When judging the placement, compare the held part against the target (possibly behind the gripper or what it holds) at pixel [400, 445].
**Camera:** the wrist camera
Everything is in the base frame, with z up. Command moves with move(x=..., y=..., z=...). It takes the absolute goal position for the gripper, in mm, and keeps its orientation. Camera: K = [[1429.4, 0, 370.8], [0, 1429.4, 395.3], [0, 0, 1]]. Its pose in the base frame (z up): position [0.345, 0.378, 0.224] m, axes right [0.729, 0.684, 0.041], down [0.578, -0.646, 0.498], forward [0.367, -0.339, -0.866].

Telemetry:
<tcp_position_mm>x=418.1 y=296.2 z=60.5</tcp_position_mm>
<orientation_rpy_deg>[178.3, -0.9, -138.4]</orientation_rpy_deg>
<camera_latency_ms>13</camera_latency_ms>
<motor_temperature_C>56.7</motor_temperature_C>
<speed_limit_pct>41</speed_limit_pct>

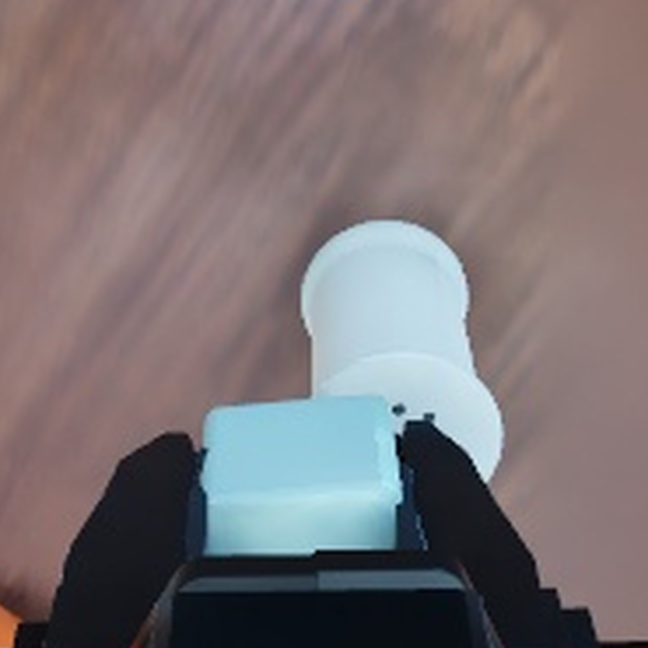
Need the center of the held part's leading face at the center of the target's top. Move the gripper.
move(x=428.3, y=305.6, z=53.8)
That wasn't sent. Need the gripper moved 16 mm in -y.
move(x=418.1, y=280.2, z=60.5)
